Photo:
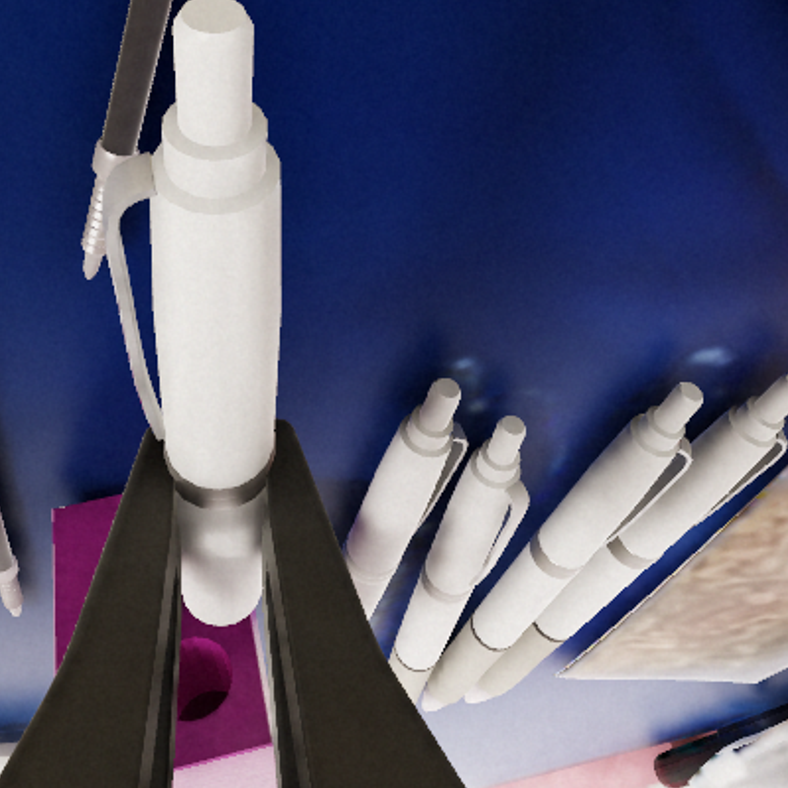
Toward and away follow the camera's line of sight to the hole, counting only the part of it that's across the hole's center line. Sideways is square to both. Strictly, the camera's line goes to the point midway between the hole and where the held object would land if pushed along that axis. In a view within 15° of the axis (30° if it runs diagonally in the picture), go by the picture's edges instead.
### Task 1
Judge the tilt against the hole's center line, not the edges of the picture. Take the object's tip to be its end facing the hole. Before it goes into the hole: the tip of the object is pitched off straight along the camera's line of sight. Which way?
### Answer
Away from the lens

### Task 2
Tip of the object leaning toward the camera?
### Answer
No

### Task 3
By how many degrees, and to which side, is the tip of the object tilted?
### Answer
5° to the left

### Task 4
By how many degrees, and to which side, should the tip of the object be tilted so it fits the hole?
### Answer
5° to the right

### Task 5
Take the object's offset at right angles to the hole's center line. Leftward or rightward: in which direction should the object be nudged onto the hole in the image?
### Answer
Leftward
